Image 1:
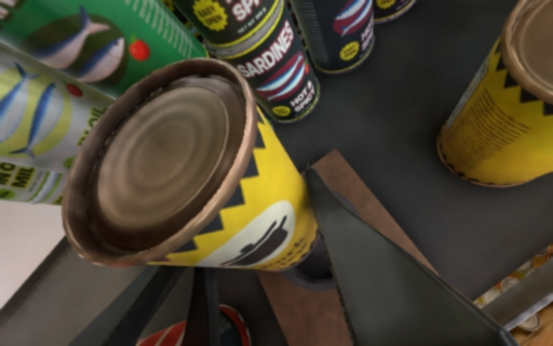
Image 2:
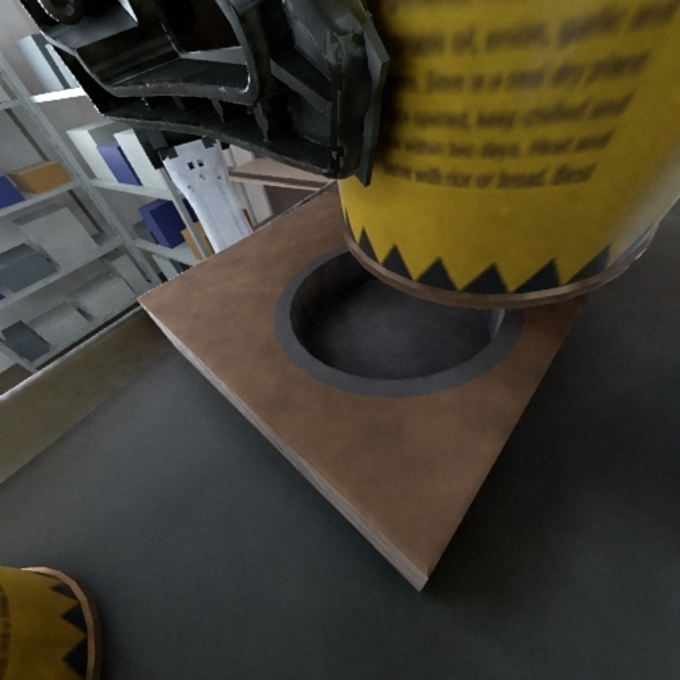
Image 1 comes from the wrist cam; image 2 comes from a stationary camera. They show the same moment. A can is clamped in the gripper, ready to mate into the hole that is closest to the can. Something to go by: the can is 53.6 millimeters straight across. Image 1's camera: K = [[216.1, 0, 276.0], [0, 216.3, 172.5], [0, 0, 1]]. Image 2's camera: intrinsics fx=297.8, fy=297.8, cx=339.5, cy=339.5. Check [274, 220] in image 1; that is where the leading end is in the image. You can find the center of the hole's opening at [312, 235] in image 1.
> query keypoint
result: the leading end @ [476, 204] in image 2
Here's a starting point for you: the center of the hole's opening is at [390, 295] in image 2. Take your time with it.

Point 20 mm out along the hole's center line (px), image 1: [302, 235]
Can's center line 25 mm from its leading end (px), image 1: [257, 209]
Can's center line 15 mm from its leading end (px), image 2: [496, 116]
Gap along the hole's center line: 23.2 mm
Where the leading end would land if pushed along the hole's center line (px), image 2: [459, 296]
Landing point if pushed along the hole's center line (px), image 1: [289, 222]
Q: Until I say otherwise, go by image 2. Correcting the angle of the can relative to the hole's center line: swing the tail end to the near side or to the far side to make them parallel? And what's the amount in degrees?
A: Far side, 10 degrees
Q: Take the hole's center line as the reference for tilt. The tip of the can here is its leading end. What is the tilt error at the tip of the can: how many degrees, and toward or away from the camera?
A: 10° away from the camera
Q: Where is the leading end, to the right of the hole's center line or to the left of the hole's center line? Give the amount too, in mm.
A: Right, 17.5 mm
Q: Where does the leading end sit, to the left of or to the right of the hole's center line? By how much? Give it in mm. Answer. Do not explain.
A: Right, 17.5 mm
